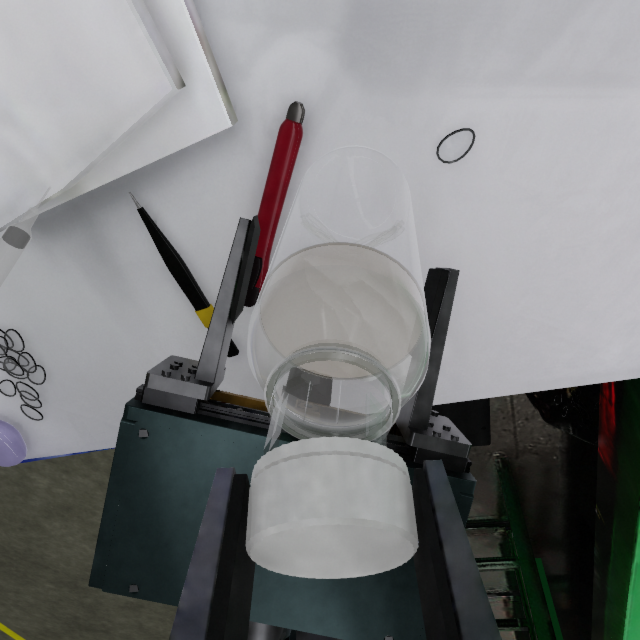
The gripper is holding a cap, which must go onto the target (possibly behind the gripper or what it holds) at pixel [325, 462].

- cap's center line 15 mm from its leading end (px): (331,538)
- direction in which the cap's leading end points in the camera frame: [-0.01, -0.73, 0.69]
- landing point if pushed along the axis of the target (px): (332,453)
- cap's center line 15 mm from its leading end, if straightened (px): (324,532)
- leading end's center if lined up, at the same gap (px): (322,484)

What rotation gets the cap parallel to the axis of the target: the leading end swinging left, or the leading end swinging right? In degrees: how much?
right, 7 degrees

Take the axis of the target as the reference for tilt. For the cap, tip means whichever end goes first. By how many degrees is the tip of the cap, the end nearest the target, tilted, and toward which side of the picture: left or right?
7° to the left

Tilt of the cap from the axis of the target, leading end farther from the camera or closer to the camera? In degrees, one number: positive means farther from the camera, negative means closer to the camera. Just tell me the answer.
-10

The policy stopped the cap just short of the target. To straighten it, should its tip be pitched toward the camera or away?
Its tip should be pitched away from the camera.

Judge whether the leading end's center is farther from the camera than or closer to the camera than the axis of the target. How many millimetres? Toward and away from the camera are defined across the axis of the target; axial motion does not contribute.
closer, 4.2 mm

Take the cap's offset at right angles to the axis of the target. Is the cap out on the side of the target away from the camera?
No
